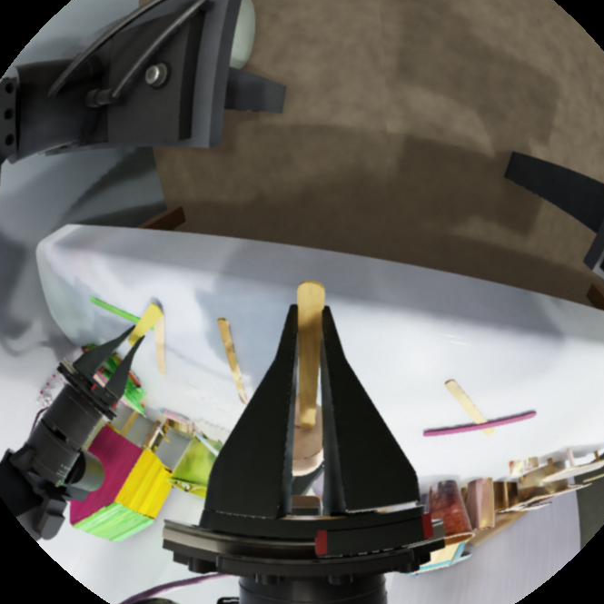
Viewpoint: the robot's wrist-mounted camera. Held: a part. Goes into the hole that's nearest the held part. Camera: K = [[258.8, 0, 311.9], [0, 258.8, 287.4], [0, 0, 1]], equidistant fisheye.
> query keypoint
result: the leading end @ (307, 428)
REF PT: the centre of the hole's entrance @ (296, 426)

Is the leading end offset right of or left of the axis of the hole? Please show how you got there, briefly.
Leading end at (307, 428), hole at (296, 426)
Gap along the axis ≈ 2.0 mm
Pushed straight in, it lands at (307, 429)
Its miss has a component of 11.0 px right
Scale that way ≈ 1.27 px/mm
Offset = 11.0 / 1.27 = 8.7 mm
So: Right
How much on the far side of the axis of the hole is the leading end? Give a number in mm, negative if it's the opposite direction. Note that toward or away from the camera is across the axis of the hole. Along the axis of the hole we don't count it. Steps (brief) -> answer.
Leading end at (307, 428), hole at (296, 426)
Gap along the axis ≈ 2.0 mm
Pushed straight in, it lands at (307, 429)
Its miss has a component of 2.6 px towards the camera
Scale that way ≈ 1.11 px/mm
Offset = 2.6 / 1.11 = 2.3 mm
So: -2.3
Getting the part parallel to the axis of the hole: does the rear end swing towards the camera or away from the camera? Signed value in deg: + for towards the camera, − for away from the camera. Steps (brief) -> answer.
If it were straight, the part would be seen about 23° from end-on
It's seen about 23° from end-on
Its rear end leans 23 - 23 = 0°
So: 0
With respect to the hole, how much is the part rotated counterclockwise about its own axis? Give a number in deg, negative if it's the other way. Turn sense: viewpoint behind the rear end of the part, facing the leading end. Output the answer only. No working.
5
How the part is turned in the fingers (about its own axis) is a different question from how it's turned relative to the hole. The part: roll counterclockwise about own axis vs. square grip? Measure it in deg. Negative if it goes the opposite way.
-11
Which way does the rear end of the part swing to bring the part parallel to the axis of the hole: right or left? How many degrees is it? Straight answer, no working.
Right, 1°
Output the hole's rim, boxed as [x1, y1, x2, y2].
[288, 423, 303, 430]
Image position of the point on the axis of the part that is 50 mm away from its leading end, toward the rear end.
(308, 399)
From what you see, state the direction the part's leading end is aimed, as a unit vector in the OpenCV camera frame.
[-0.03, 0.81, 0.59]
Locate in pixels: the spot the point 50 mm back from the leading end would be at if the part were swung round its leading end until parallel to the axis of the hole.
(310, 398)
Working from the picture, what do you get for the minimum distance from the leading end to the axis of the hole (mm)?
8.9 mm
